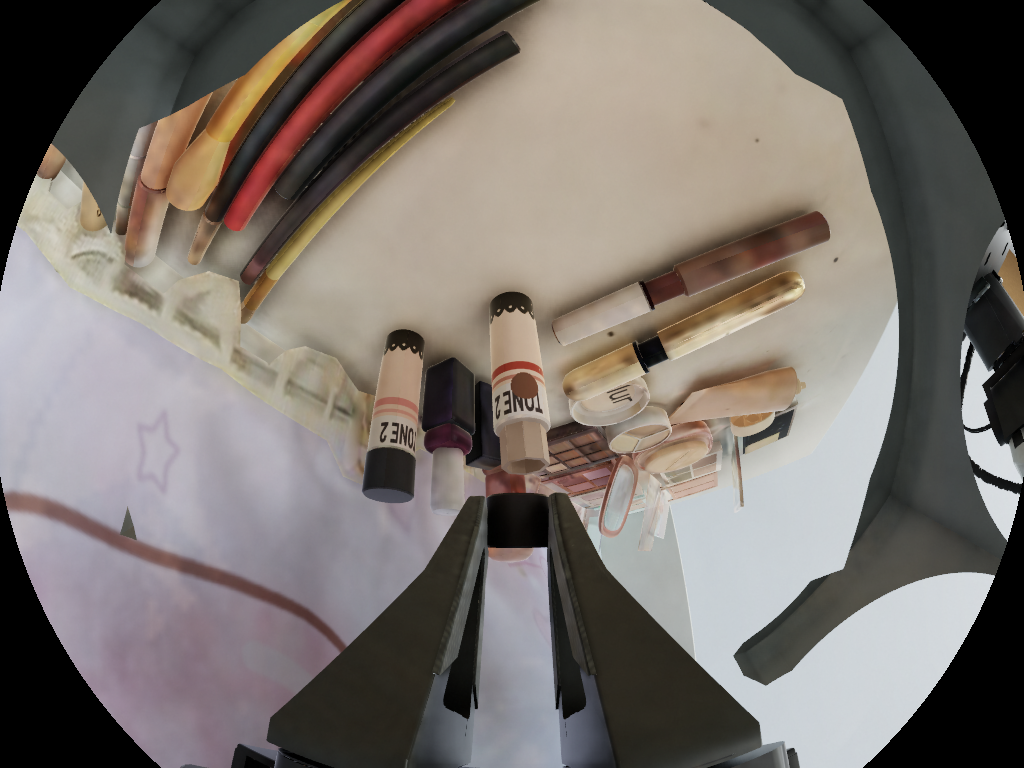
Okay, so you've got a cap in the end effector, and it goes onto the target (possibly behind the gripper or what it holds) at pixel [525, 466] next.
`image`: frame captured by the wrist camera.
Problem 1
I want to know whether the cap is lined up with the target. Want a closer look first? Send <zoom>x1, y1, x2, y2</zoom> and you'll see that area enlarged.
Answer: <zoom>430, 410, 590, 570</zoom>
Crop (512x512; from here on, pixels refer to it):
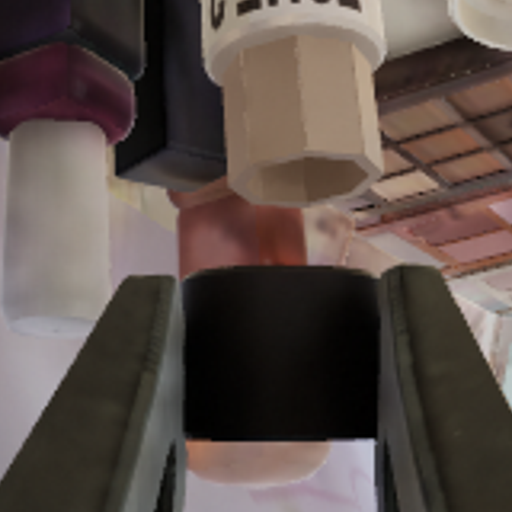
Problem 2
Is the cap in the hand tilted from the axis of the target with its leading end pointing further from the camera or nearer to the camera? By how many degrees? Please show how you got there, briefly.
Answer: Leading end at (281, 278)
10 mm back along its center line: (281, 379)
If it were straight, that would be at (289, 377)
The difference has a component of 3.2 px further from the camera
At about 2.08 px/mm, that's 3.2 / 2.08 = 1.5 mm
Its rear end leans asin(1.5 / 10) = 9° that way, so its leading end points nearer to the camera
Answer: 9 degrees nearer
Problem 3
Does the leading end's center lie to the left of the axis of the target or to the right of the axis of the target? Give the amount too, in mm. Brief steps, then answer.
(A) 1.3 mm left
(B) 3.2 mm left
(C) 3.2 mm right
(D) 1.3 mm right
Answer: Leading end at (281, 278), target at (306, 181)
Gap along the axis ≈ 9.0 mm
Pushed straight on, it lands at (274, 193)
Its miss has a component of 32.8 px to the left
Scale that way ≈ 10.1 px/mm
Offset = 32.8 / 10.1 = 3.2 mm
Answer: B
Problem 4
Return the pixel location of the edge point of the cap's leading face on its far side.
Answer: (284, 290)
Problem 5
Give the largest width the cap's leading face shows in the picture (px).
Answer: 203
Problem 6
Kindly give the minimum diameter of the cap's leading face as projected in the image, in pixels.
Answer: 27
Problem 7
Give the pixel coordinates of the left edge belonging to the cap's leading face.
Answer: (179, 277)
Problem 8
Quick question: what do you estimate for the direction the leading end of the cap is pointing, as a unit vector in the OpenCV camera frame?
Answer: [0.00, -0.90, 0.43]
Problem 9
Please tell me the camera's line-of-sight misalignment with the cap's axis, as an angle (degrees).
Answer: 82
